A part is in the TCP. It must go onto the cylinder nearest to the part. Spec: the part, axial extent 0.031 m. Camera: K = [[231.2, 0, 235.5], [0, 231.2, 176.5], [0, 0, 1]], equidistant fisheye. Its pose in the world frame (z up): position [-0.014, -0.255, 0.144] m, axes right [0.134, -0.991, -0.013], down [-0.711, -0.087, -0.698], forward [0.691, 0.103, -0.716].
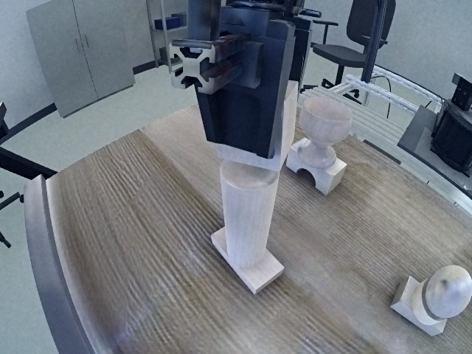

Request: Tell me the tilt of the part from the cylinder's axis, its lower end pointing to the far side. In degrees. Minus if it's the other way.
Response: -5
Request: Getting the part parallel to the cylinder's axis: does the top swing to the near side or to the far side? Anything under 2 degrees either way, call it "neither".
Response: near side
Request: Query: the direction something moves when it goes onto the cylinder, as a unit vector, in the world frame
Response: [0.00, 0.00, -1.00]
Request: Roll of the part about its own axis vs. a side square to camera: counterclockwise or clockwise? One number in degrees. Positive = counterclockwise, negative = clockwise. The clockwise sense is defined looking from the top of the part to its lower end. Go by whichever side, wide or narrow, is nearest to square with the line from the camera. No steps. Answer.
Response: -20
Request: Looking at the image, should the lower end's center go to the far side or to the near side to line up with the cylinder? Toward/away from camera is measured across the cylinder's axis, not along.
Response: near side
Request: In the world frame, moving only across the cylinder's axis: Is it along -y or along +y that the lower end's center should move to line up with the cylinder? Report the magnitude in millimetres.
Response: 3.3 mm +y
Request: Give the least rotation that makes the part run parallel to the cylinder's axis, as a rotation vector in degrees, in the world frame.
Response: [3, -5, 0]
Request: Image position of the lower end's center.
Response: (258, 147)
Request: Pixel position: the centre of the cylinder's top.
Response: (249, 167)
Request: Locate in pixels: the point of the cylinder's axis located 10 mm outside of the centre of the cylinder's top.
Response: (250, 151)
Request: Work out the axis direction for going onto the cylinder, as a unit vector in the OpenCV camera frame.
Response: [0.01, 0.70, 0.72]
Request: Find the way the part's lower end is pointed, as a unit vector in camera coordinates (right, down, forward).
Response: [0.05, 0.76, 0.65]
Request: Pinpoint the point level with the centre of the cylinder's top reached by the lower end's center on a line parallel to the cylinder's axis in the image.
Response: (257, 161)
